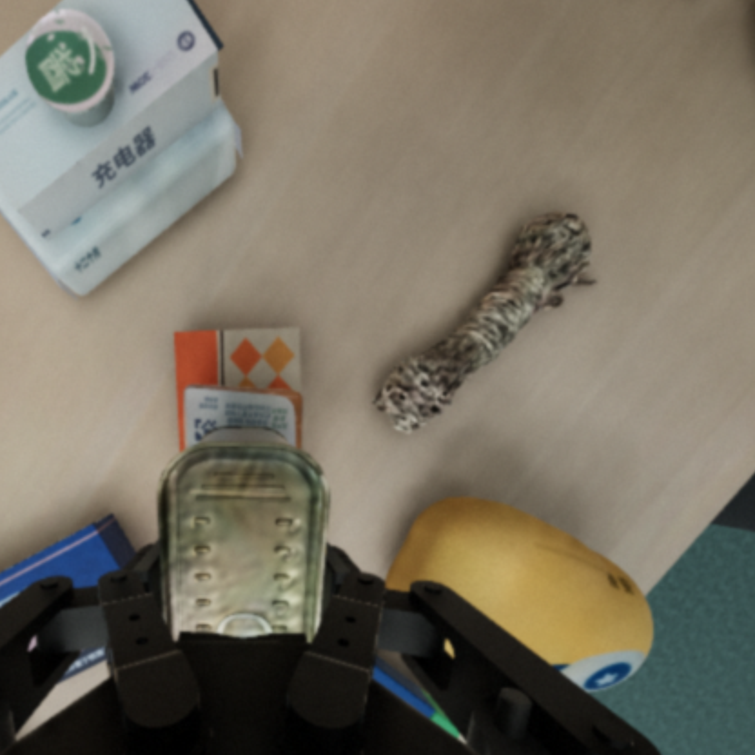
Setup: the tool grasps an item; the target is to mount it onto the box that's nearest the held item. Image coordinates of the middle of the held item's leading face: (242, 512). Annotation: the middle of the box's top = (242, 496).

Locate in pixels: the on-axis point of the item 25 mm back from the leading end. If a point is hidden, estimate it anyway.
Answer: (242, 528)

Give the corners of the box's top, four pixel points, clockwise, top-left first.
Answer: (169, 331), (302, 326), (306, 642), (189, 646)

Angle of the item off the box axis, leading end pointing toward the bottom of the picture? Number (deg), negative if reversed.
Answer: -7.3

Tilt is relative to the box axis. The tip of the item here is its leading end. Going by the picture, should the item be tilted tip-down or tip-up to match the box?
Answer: tip-down

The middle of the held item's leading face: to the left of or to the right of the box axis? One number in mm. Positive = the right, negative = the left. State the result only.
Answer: 0.6

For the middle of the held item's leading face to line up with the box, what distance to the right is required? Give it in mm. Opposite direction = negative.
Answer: -0.6

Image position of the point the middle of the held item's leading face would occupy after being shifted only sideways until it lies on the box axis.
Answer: (241, 513)

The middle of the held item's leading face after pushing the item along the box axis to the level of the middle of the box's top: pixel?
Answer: (243, 495)

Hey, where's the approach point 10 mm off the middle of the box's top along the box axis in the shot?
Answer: (242, 499)

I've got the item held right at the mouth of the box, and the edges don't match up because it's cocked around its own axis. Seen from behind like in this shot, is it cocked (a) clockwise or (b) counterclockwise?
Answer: a

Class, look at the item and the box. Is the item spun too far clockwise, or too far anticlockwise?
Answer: clockwise

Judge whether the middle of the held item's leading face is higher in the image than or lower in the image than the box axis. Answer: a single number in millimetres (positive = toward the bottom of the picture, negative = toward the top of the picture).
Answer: -0.7
